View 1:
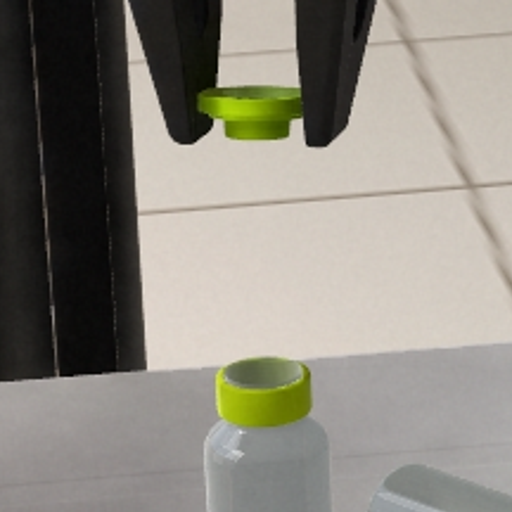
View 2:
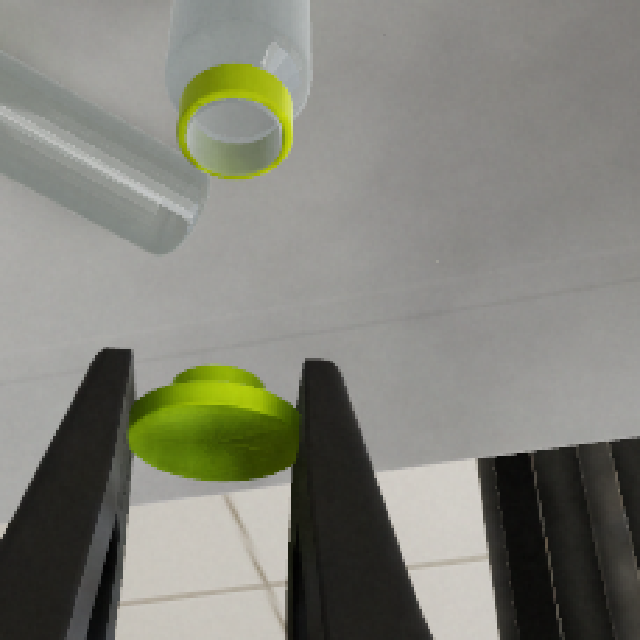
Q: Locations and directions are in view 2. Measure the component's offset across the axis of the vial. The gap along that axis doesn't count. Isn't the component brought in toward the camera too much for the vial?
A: No
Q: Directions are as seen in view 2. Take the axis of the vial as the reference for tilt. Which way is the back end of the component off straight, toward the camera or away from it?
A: Away from the camera, by 11.1°.
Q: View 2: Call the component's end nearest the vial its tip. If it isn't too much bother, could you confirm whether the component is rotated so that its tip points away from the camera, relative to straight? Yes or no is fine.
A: No
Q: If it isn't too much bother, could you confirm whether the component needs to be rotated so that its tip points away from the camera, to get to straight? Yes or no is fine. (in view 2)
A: Yes
